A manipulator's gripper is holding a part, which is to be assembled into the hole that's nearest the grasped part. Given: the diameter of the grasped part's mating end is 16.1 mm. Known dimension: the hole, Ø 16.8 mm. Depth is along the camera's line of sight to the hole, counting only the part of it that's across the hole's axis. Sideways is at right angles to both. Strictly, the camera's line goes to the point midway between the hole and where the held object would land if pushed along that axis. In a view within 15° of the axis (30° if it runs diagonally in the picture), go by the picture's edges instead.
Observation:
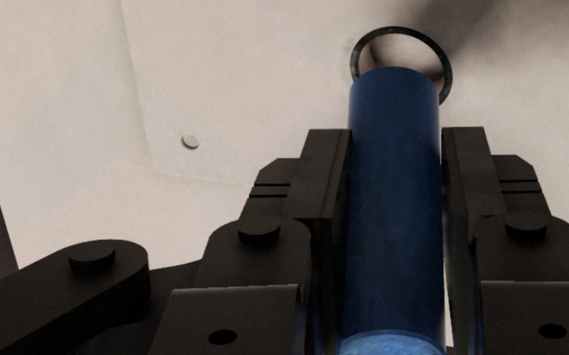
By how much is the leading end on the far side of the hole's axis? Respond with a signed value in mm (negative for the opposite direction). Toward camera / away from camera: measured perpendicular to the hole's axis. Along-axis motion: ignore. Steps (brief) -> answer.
Leading end at [394, 94], hole at [400, 72]
Gap along the axis ≈ 9.8 mm
Pushed straight in, it lands at [406, 65]
Its miss has a component of 8.6 px nearer to the camera
Scale that way ≈ 4.39 px/mm
Offset = 8.6 / 4.39 = 2.0 mm
Final answer: -2.0
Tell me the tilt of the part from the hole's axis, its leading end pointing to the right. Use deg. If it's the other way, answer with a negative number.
-17
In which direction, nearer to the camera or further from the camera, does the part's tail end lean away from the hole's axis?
further
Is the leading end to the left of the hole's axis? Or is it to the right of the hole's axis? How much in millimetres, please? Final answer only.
right, 0.5 mm
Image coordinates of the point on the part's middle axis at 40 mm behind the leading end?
[391, 299]
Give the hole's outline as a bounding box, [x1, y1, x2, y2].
[357, 33, 444, 109]
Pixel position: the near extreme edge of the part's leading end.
[409, 65]
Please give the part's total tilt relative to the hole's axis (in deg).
20°
